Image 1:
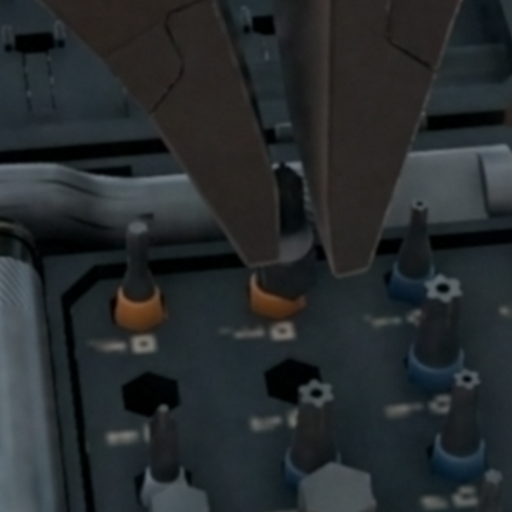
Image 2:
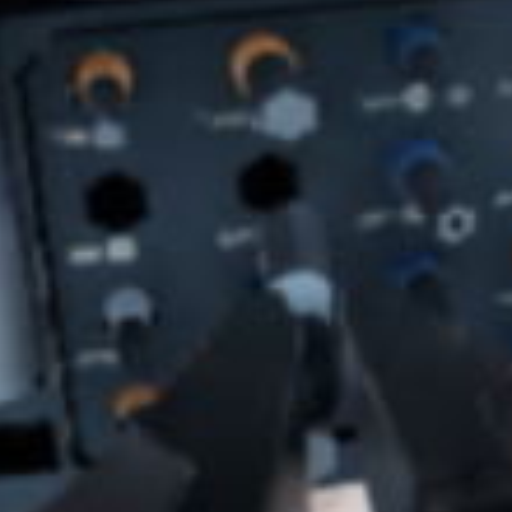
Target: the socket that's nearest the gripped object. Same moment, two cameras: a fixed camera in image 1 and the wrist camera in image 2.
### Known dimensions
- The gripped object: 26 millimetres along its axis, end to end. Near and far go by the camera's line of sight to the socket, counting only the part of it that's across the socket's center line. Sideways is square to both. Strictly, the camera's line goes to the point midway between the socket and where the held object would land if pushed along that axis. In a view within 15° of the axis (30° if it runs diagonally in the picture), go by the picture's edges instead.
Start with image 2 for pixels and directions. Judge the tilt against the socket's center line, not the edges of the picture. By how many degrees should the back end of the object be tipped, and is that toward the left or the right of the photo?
9°, toward the right.
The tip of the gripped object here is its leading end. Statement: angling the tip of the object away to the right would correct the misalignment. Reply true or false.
false
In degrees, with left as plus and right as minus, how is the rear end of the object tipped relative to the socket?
+9°
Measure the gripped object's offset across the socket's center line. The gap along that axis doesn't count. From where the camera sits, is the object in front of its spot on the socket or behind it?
in front
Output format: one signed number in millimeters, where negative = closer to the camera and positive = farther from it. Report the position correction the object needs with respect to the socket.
3.2
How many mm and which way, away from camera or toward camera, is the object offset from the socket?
3.2 mm toward the camera.
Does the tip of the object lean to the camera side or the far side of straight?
It leans to the camera side, by 14°.
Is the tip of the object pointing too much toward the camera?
Yes
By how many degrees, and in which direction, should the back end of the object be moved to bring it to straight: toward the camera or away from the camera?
14°, toward the camera
